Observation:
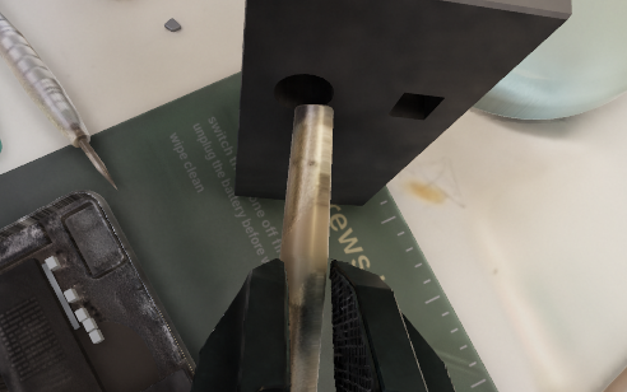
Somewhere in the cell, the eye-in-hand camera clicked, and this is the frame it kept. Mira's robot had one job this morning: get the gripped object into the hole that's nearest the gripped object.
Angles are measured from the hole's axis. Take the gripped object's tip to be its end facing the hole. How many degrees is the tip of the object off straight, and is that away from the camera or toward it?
20°, toward the camera

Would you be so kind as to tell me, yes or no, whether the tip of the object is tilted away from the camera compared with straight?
No

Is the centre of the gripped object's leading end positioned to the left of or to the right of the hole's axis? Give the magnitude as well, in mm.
Right, 2.7 mm

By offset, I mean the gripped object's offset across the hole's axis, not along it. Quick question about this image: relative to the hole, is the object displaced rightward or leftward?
It's displaced rightward.

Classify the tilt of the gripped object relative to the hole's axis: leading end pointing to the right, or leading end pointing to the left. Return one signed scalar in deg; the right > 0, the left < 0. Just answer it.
1
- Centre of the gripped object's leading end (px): [314, 107]
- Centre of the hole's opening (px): [303, 93]
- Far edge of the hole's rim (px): [303, 110]
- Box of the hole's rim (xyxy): [273, 74, 333, 110]
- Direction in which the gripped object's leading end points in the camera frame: [0.05, -0.97, -0.24]
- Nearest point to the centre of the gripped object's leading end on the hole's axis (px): [303, 103]
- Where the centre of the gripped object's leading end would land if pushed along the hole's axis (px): [314, 97]
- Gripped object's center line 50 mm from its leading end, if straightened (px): [305, 318]
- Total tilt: 20 deg
